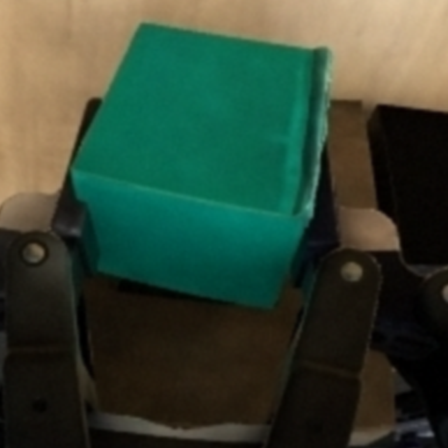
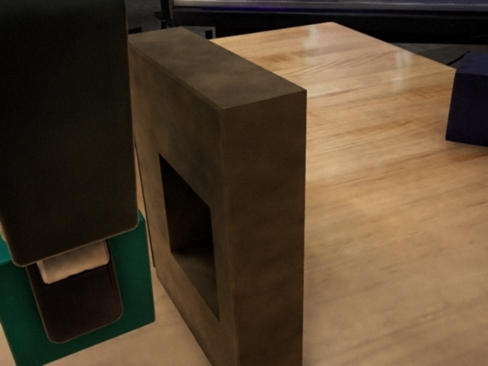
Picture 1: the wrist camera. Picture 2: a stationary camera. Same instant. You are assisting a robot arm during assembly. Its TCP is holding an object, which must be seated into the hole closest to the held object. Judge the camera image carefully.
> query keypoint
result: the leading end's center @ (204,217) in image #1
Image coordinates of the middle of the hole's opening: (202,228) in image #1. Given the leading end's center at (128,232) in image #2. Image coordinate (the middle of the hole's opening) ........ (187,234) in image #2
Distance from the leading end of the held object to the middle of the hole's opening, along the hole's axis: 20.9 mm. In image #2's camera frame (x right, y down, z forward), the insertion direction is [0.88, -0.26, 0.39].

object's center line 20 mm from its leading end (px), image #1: (208,174)
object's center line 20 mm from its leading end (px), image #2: (68,250)

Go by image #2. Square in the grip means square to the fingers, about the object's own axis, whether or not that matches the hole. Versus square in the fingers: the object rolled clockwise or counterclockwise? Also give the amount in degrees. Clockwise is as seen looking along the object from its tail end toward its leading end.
10° clockwise
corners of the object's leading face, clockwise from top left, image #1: (145,135), (301,164), (277,311), (92,270)

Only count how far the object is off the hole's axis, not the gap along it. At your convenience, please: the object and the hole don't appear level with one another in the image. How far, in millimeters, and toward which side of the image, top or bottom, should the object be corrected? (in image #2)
Toward the bottom, 7 mm

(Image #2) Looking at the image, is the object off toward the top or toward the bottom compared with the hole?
It's off toward the top of the image.
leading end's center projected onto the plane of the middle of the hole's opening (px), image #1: (200,252)

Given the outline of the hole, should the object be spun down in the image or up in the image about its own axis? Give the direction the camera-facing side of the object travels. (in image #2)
up

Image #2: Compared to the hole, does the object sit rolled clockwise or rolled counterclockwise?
clockwise
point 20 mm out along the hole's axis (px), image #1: (206,193)
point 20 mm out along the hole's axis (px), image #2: (134,251)
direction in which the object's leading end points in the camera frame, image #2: [0.88, -0.26, 0.40]

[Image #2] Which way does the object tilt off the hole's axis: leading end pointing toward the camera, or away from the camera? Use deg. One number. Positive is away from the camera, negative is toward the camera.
+1
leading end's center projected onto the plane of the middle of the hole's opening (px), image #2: (185,214)
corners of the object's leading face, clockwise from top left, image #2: (100,144), (146,219), (156,322), (115,241)

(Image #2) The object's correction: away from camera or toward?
Away from the camera.

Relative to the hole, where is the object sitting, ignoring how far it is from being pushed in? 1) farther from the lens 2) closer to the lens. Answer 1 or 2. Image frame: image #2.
2
